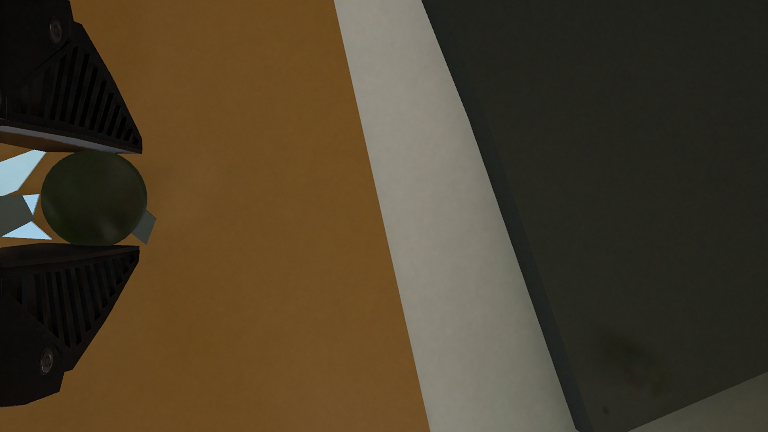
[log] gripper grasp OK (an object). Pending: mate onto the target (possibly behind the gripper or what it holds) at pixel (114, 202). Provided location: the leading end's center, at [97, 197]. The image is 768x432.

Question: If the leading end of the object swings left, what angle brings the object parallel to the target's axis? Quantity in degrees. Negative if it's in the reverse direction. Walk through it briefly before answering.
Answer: Leading end at [97, 197]
10 mm back along its center line: [89, 201]
If it were straight, that would be at [92, 198]
The difference has a component of 2.8 px left
At about 4.11 px/mm, that's 2.8 / 4.11 = 0.7 mm
Its back end leans asin(0.7 / 10) = 4° that way, so its leading end points right
=> 4
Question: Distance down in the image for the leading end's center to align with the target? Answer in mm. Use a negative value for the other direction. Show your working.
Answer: Leading end at [97, 197], target at [114, 202]
Gap along the axis ≈ 30.2 mm
Pushed straight on, it lands at [111, 194]
Its miss has a component of 7.7 px up in the image
Scale that way ≈ 3.22 px/mm
Offset = 7.7 / 3.22 = 2.4 mm
=> 2.4
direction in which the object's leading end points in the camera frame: [-0.16, -0.13, 0.98]
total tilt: 6 degrees
